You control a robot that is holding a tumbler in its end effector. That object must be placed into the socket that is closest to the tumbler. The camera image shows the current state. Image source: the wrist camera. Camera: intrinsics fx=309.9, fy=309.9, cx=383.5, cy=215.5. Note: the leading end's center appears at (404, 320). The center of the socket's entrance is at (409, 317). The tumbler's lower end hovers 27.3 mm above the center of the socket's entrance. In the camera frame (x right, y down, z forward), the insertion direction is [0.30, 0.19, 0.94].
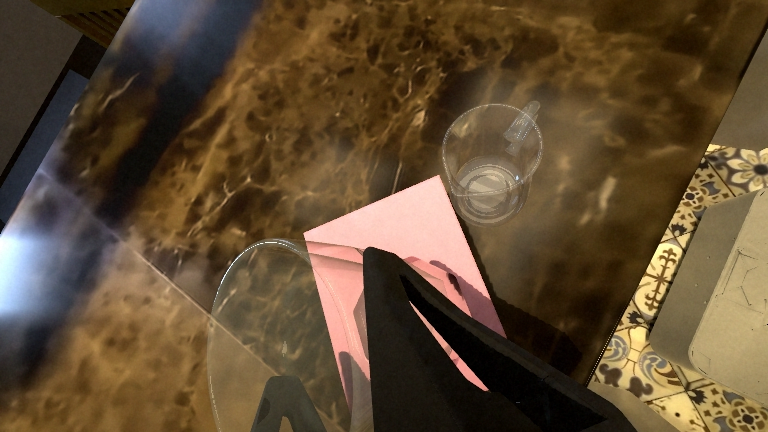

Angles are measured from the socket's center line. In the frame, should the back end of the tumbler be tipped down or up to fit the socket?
up

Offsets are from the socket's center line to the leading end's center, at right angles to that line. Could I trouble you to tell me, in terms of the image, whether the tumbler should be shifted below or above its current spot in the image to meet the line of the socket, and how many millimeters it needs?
Below, 2 mm

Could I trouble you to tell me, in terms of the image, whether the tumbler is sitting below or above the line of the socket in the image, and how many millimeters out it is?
Above, 2 mm

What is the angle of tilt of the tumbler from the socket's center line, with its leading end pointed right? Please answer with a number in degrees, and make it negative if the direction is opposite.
+20

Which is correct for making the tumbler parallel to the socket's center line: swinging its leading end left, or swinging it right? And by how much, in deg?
Left, 20°
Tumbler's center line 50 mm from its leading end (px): (336, 340)
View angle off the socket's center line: 14°
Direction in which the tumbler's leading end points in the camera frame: [0.60, 0.10, 0.79]
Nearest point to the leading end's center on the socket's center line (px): (398, 323)
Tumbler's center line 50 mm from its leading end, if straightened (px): (373, 336)
